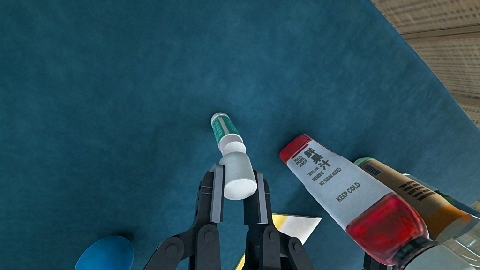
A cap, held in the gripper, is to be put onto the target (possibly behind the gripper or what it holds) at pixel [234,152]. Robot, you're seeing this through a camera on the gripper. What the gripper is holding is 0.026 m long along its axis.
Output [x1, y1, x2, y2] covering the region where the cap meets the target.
[180, 110, 280, 210]
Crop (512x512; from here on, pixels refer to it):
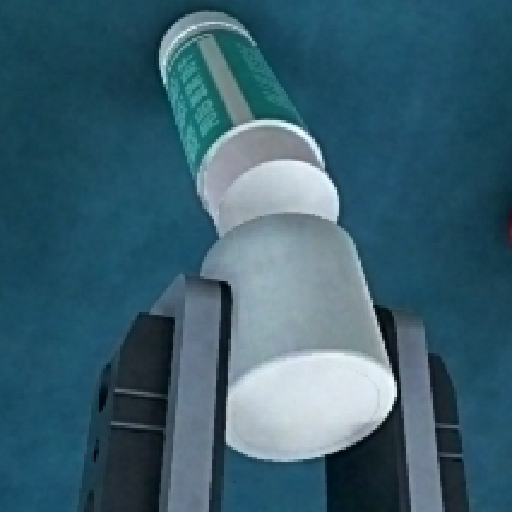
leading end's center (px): (279, 268)
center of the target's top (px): (279, 216)
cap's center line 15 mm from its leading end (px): (294, 345)
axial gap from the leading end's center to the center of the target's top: 14.3 mm
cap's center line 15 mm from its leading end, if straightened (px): (303, 326)
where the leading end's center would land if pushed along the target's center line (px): (260, 223)
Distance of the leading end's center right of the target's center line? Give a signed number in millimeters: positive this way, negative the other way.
-3.4
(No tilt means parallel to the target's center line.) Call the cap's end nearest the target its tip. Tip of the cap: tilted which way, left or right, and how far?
9° to the right
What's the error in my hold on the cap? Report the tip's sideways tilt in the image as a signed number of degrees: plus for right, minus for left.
9°
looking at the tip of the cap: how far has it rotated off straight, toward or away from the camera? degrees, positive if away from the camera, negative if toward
-12°
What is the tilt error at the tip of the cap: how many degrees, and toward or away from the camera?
12° toward the camera
